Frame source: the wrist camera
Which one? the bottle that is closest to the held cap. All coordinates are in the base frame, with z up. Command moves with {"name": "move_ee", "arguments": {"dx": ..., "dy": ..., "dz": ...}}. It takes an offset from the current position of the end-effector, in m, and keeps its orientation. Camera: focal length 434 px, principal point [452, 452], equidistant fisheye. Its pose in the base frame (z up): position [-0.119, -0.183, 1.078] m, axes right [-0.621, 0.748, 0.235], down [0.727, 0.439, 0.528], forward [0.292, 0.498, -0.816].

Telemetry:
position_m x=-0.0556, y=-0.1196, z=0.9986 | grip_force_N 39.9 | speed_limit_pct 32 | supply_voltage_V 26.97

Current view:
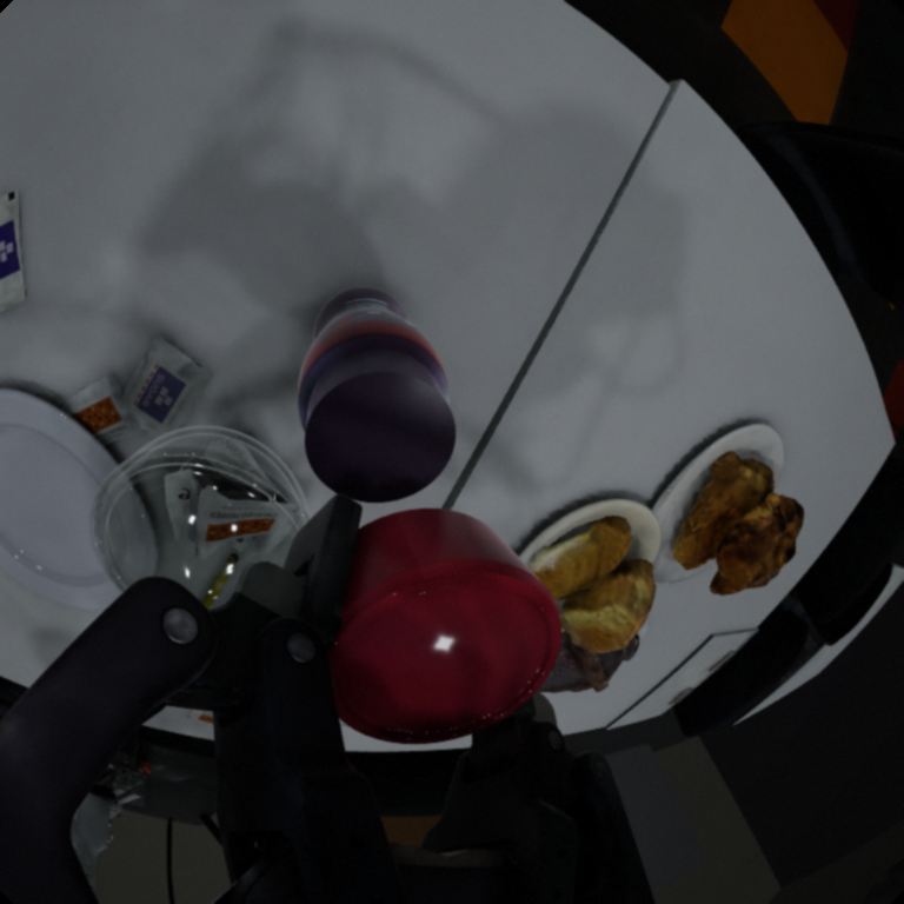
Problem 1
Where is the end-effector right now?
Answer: x=-0.0556, y=-0.1196, z=0.9986
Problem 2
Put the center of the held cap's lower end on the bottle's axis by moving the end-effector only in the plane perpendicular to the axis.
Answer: {"name": "move_ee", "arguments": {"dx": -0.0175, "dy": -0.0182, "dz": 0.0000}}
